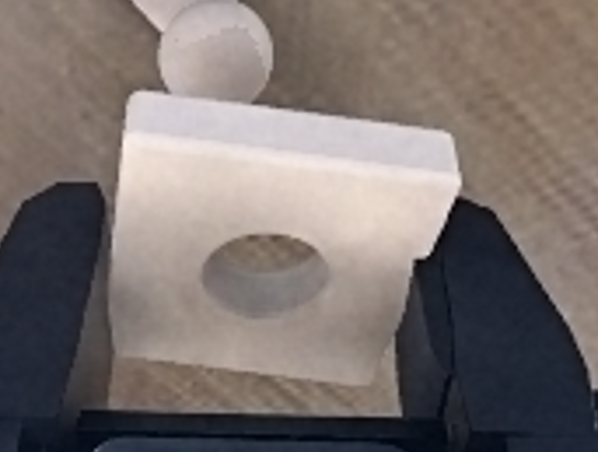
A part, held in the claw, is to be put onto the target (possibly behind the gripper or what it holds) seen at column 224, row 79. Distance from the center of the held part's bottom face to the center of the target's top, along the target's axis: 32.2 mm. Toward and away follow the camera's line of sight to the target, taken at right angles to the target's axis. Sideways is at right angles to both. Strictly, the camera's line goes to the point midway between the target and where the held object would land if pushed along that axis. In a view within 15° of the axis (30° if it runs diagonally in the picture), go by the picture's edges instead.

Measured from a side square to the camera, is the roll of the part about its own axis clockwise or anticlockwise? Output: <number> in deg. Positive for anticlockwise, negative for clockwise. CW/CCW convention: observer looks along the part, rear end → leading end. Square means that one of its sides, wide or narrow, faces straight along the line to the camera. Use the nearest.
-10
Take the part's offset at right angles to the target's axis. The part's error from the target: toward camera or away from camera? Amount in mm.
Away from camera, 9 mm.
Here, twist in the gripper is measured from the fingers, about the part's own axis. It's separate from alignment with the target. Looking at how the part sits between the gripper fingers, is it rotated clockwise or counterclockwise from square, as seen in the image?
Clockwise
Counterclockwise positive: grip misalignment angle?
-9°
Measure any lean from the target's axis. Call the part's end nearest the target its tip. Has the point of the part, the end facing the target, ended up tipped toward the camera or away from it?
Toward the camera
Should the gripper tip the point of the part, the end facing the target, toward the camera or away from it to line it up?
Away from it
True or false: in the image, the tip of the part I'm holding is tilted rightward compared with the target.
True
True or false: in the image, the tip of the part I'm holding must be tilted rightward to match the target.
False
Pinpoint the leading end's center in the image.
(262, 226)
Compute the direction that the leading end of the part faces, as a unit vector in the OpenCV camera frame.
[0.07, -0.74, 0.66]
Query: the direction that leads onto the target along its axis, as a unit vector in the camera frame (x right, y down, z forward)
[-0.10, -0.55, 0.83]
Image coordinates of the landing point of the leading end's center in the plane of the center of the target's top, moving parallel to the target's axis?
(227, 130)
